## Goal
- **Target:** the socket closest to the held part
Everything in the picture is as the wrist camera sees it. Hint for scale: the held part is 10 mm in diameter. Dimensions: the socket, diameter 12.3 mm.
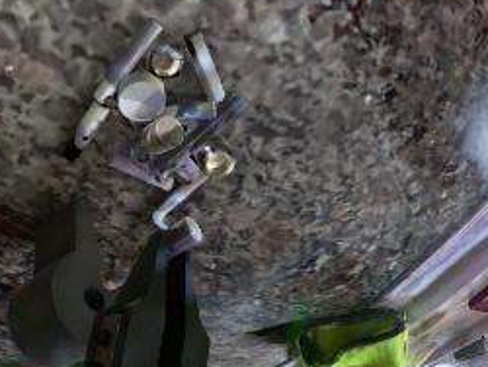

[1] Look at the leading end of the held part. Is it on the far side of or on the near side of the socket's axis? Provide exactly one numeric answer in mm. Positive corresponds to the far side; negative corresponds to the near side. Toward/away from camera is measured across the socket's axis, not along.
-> -3
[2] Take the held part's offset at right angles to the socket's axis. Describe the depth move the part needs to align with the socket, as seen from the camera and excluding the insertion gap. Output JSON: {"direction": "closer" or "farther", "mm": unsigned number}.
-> {"direction": "farther", "mm": 3}
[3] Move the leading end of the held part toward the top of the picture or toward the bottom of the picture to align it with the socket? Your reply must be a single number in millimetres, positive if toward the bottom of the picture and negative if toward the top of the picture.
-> 5
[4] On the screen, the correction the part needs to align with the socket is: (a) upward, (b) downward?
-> (b) downward
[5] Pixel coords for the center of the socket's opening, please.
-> [94, 298]
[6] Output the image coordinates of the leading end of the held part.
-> [106, 279]
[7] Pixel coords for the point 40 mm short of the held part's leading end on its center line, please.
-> [183, 234]
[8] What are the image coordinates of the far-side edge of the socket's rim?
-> [102, 294]
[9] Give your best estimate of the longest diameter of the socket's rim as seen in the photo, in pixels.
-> 27 px
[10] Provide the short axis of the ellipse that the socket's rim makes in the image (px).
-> 18 px
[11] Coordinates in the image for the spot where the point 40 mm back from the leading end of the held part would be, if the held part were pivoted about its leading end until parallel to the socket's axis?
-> [182, 234]
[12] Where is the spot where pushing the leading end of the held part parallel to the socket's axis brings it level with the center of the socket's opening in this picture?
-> [84, 291]
